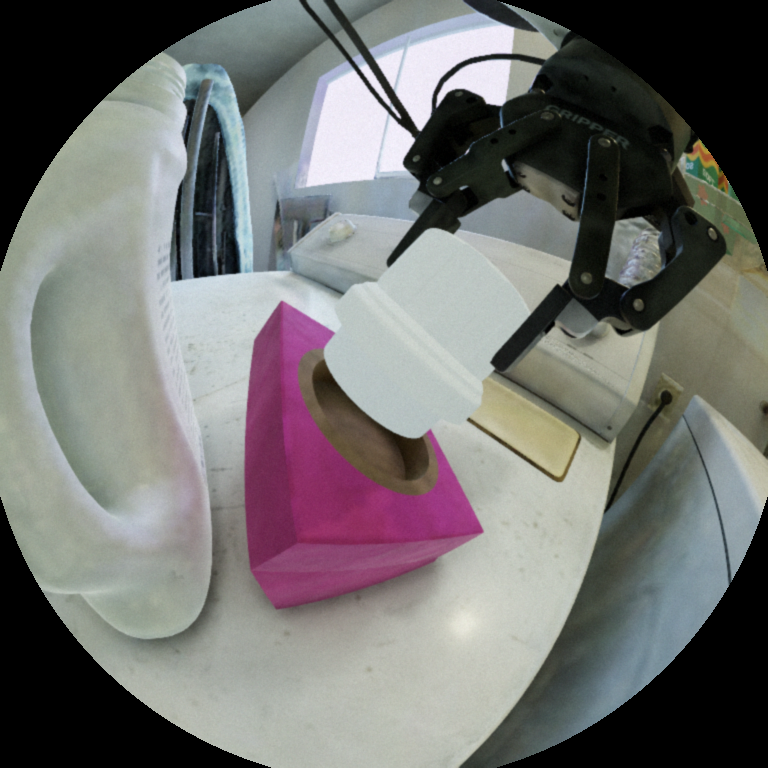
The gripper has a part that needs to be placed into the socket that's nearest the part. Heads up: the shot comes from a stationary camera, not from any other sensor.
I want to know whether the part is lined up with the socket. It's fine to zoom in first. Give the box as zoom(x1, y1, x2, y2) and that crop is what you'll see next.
zoom(180, 200, 540, 560)
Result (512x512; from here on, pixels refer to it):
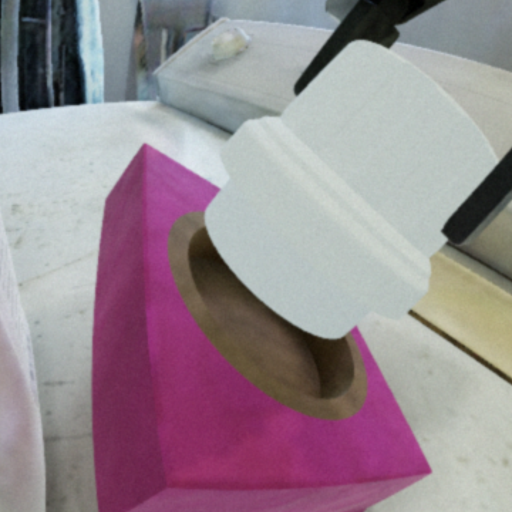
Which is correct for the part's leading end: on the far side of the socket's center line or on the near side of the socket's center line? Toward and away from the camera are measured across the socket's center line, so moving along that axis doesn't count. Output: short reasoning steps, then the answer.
Leading end at [280, 266], socket at [279, 304]
Gap along the axis ≈ 2.3 mm
Pushed straight in, it lands at [275, 271]
Its miss has a component of 20.0 px to the far side
Scale that way ≈ 1.33 px/mm
Offset = 20.0 / 1.33 = 15.0 mm
Final answer: Far side
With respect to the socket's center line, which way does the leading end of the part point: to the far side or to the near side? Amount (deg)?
2° to the near side
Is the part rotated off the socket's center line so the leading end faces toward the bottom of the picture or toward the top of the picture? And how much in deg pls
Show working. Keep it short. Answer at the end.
Leading end at [280, 266]
50 mm back along its center line: [393, 145]
If it were straight, that would be at [398, 150]
The difference has a component of 6.5 px toward the top of the picture
At about 3.5 px/mm, that's 6.5 / 3.5 = 1.9 mm
Its tail end leans asin(1.9 / 50) = 2° that way, so its leading end points toward the bottom of the picture
Final answer: 2° down
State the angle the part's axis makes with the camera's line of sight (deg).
71
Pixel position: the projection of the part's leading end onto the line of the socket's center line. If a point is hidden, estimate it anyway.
[285, 299]
